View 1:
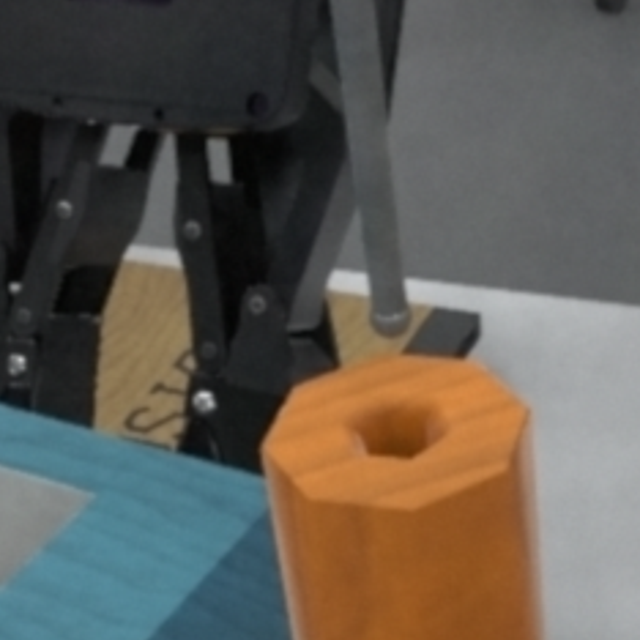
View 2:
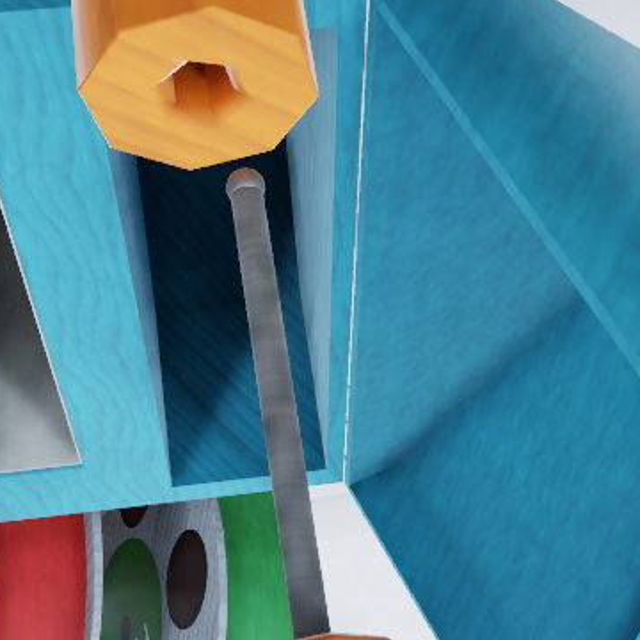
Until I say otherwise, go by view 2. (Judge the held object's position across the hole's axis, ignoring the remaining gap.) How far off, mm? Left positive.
-3.1 mm

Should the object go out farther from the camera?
Yes
